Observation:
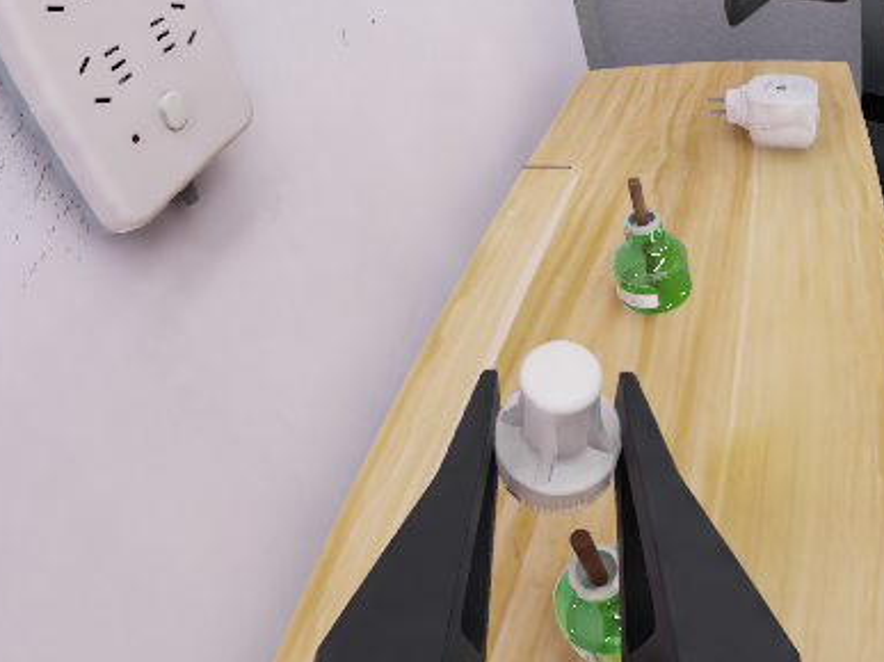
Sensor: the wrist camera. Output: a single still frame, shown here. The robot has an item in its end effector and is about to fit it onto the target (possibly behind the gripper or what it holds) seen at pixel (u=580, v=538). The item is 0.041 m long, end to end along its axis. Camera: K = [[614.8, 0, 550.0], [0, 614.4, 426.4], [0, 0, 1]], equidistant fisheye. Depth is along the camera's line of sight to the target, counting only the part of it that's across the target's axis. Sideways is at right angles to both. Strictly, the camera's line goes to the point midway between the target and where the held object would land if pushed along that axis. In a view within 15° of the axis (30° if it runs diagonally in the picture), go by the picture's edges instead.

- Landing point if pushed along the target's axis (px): (599, 550)
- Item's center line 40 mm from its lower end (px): (561, 375)
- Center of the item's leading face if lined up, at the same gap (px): (533, 441)
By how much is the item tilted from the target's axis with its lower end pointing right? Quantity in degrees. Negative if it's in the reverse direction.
-9
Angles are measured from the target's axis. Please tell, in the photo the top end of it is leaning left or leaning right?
right
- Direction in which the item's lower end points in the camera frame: [-0.01, 0.40, 0.92]
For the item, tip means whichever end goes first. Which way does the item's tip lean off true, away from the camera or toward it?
Away
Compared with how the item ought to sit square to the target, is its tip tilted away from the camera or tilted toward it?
Away from the camera
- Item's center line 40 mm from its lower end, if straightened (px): (505, 340)
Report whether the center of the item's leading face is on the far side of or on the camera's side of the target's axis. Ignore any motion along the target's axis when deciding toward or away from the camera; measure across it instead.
Camera's side
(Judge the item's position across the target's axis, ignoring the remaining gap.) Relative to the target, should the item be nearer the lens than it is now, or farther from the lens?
Farther
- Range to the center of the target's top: 19.8 cm
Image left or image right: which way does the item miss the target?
Image right
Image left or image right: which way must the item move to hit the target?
Image left
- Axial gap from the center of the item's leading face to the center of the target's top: 54 mm
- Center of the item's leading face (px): (556, 454)
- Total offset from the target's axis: 8 mm
